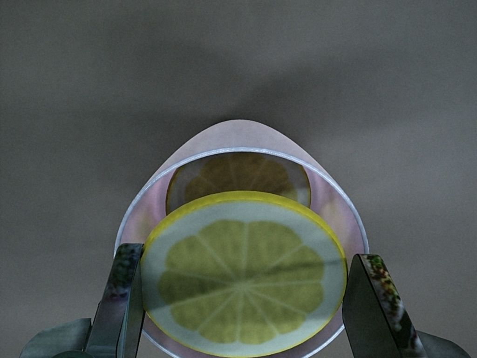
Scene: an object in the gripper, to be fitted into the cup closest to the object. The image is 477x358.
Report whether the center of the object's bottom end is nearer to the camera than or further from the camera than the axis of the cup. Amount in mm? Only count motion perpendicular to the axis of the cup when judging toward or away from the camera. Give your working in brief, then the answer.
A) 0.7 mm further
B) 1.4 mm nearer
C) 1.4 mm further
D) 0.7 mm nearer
Leading end at [241, 277], cup at [241, 270]
Gap along the axis ≈ 6.4 mm
Pushed straight in, it lands at [241, 266]
Its miss has a component of 4.3 px nearer to the camera
Scale that way ≈ 3.05 px/mm
Offset = 4.3 / 3.05 = 1.4 mm
So: B

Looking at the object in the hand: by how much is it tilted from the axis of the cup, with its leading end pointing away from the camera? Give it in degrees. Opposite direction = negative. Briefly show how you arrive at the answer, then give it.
Leading end at [241, 277]
10 mm back along its center line: [242, 303]
If it were straight, that would be at [242, 297]
The difference has a component of 6.6 px further from the camera
At about 3.35 px/mm, that's 6.6 / 3.35 = 2.0 mm
Its back end leans asin(2.0 / 10) = 12° that way, so its leading end points nearer to the camera
So: -12
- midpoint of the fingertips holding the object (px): [241, 263]
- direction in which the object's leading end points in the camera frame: [-0.01, -0.50, 0.87]
